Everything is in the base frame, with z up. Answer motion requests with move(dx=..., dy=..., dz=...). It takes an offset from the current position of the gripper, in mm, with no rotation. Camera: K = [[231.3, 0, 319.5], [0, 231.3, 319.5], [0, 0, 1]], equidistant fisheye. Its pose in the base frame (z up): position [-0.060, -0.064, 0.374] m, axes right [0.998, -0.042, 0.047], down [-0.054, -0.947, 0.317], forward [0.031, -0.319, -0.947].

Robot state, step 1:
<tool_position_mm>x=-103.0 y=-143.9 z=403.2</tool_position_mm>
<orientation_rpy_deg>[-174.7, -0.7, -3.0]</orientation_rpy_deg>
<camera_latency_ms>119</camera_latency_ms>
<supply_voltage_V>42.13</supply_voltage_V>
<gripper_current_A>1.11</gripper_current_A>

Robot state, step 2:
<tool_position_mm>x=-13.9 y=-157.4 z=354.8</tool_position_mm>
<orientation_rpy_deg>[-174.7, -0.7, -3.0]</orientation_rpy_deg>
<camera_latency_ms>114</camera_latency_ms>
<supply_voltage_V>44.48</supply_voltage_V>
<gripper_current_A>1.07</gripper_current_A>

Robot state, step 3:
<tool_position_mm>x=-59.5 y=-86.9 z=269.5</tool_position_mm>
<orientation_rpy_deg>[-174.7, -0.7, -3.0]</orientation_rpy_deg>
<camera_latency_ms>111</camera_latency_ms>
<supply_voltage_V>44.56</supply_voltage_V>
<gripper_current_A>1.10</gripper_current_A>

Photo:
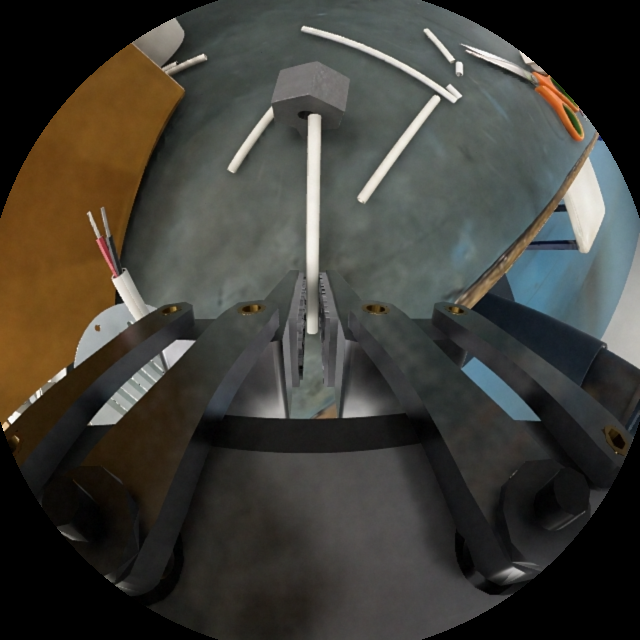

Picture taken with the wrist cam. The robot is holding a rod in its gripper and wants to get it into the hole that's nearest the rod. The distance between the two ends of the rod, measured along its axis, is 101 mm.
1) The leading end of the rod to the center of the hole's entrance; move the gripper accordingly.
move(dx=-3.2, dy=2.6, dz=-3.1)
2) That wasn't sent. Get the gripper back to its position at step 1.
move(dx=-43.5, dy=-57.0, dz=133.7)
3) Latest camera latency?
111 ms
